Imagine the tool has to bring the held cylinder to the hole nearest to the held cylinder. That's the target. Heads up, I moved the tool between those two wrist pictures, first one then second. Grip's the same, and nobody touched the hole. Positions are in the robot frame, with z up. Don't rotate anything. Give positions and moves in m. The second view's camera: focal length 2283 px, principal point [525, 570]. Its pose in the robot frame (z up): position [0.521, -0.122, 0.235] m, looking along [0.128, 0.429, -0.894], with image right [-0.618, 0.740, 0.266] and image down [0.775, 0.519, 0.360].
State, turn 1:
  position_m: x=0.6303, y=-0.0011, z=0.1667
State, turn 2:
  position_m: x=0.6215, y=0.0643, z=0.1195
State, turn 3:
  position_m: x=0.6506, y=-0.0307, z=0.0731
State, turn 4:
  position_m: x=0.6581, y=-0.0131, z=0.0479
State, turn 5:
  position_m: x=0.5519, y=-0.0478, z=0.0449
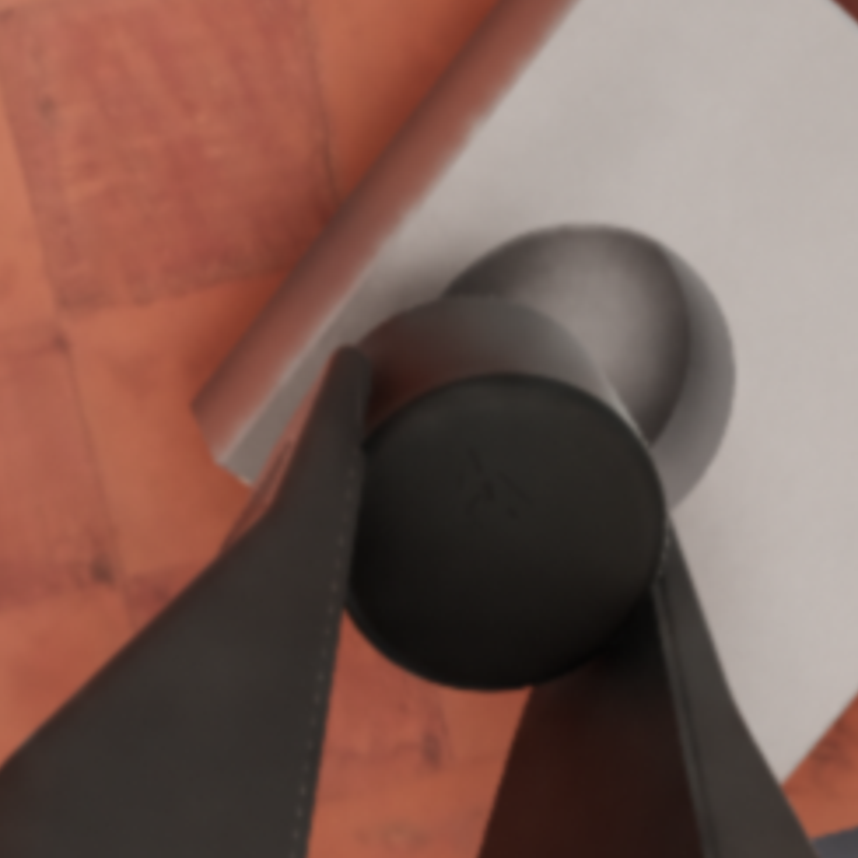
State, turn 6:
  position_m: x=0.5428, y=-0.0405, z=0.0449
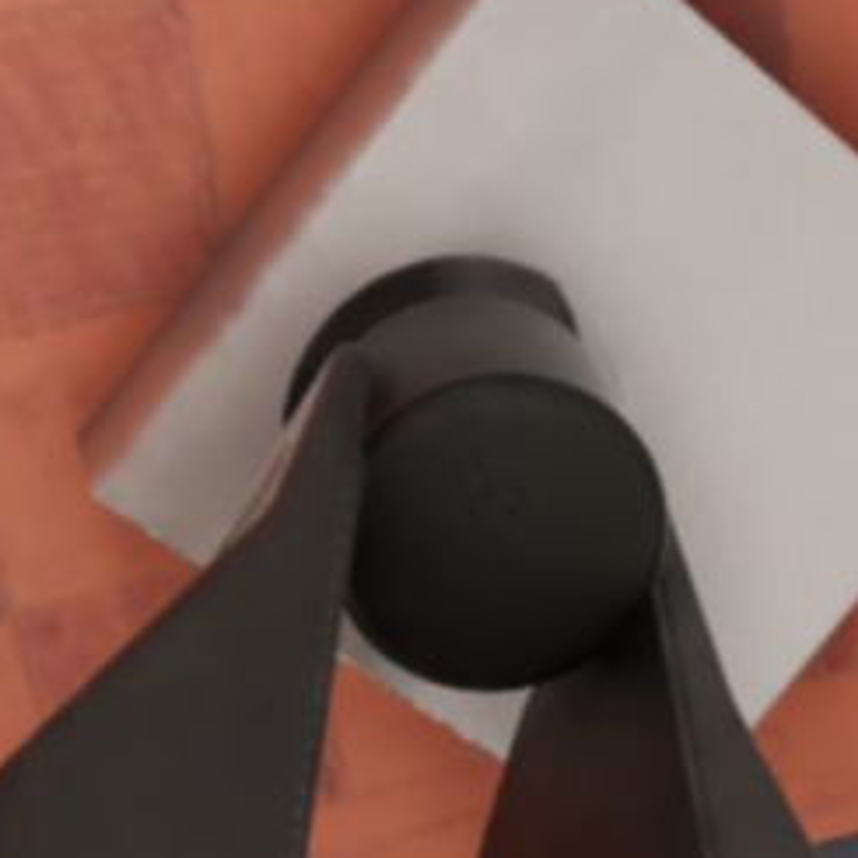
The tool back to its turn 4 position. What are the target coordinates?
x=0.6581, y=-0.0131, z=0.0479
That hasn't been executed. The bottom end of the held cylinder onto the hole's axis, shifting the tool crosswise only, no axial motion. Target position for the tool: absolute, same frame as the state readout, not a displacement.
x=0.5426, y=-0.0404, z=0.0449
